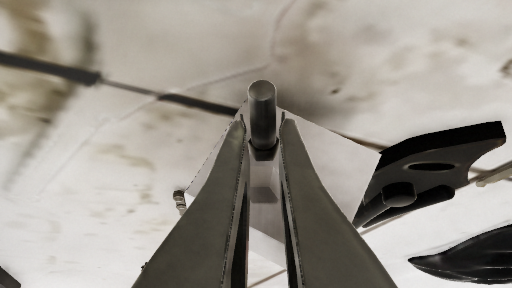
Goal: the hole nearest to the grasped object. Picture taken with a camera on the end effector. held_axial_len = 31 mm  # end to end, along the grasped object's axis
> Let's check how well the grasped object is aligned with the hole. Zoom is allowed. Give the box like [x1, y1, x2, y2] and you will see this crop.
[180, 50, 390, 260]
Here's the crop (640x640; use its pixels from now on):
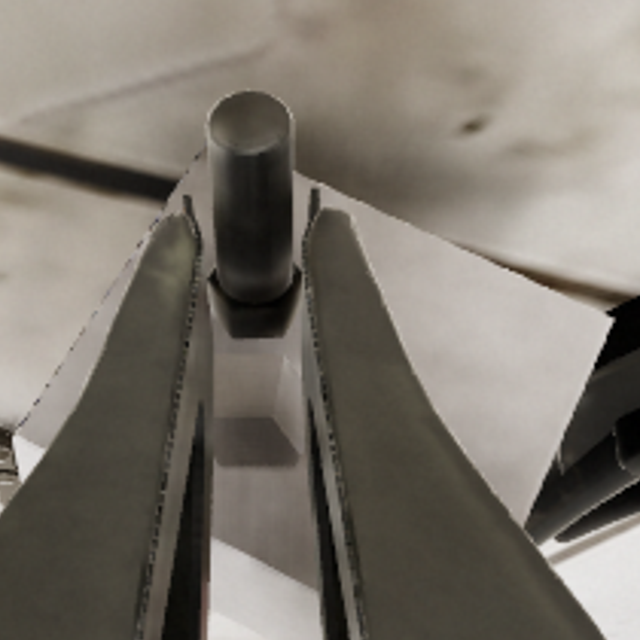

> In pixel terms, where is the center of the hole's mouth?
(253, 410)

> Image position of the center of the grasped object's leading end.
(256, 307)

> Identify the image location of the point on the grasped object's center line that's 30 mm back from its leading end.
(249, 128)

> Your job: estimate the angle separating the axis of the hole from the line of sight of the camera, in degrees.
24°

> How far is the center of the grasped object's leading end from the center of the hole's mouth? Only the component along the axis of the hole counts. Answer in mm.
14.9 mm

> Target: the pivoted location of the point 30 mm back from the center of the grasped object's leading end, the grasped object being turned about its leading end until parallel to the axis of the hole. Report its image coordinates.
(277, 158)

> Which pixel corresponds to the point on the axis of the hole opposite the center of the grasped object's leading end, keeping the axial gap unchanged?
(261, 355)

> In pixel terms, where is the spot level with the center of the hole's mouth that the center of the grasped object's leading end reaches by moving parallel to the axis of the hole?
(248, 364)

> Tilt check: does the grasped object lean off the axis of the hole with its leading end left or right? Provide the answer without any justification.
right

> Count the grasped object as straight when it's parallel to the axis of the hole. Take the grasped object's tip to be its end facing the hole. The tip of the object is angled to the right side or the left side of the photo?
It is angled to the right side.

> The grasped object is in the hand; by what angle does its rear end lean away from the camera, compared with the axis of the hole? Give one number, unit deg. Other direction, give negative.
6

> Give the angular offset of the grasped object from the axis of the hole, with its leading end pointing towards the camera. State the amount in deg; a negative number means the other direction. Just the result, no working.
6

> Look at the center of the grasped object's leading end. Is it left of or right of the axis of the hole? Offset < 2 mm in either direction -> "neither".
neither

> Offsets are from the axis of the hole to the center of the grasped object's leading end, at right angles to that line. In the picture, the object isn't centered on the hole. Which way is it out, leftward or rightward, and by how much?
Leftward, 1.4 mm

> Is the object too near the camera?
No
